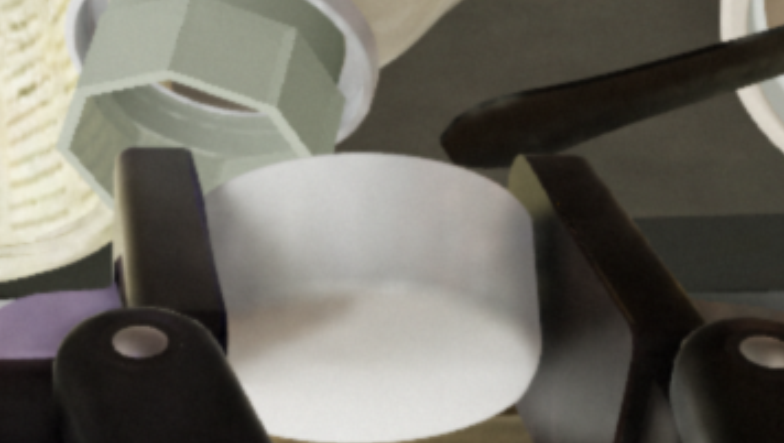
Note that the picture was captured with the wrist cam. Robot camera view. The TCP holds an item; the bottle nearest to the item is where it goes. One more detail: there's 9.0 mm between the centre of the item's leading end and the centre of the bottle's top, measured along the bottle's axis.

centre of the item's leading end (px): [352, 245]
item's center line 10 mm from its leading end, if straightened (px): [334, 332]

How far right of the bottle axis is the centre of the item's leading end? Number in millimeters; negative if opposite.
18

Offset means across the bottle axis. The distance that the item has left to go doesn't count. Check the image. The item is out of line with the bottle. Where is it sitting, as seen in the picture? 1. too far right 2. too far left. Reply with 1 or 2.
1

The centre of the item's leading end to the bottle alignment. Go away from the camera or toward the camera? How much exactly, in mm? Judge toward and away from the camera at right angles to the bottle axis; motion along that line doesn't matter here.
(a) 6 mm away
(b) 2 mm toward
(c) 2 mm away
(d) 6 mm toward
a

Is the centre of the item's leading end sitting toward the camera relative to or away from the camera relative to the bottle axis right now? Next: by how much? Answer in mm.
toward, 6 mm
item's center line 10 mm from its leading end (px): [354, 339]

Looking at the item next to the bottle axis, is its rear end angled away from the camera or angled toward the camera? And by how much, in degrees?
away, 3.6°

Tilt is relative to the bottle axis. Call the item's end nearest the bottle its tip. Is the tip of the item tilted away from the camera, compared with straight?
No
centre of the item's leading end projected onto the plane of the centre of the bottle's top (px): [367, 171]
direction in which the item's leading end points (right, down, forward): [0.06, -0.87, 0.48]

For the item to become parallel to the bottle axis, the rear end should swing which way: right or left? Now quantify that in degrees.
left, 11.4°

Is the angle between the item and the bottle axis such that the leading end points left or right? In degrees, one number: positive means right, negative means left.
-11.4
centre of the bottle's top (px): [188, 163]
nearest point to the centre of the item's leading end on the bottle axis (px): [168, 234]
